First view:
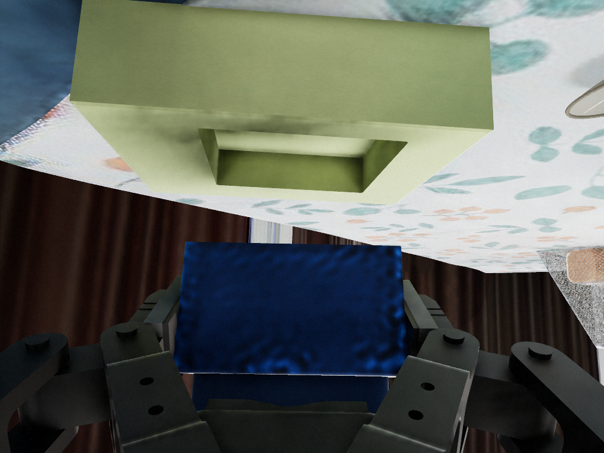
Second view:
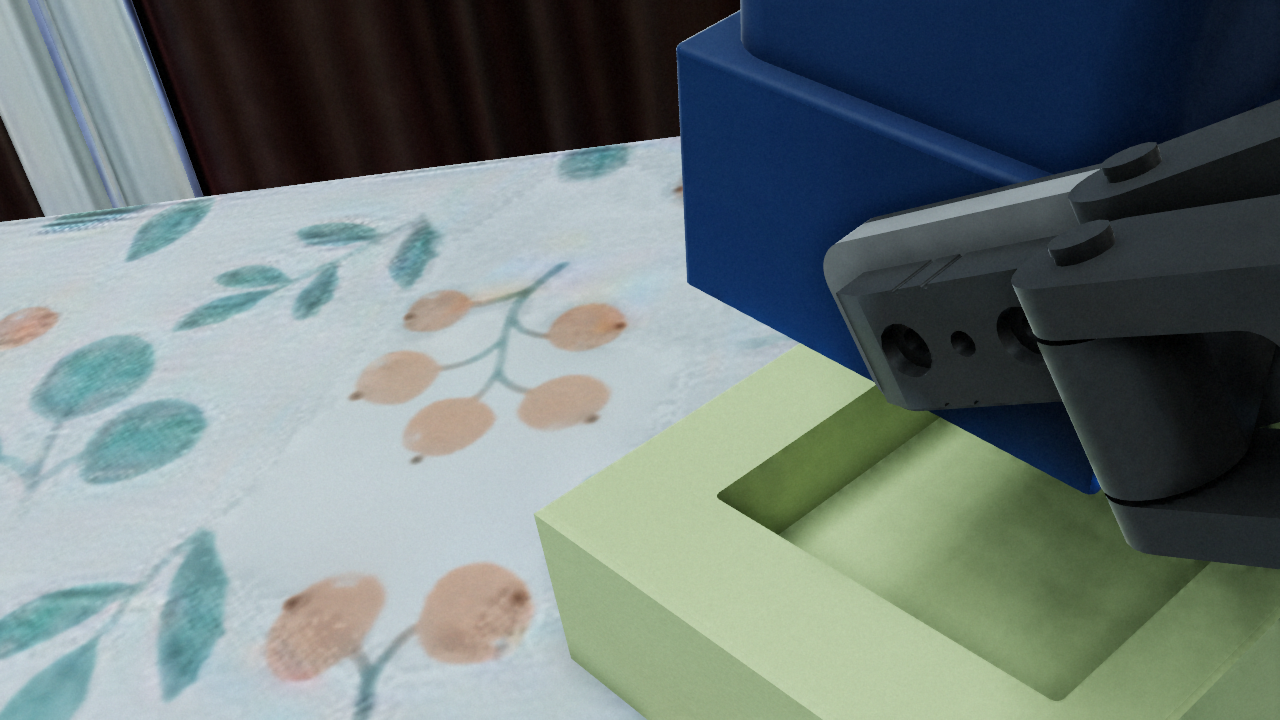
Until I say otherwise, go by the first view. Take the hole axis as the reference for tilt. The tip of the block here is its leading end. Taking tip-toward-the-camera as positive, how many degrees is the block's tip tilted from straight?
-8.7 degrees

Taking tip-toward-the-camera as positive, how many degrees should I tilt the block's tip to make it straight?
8.7 degrees
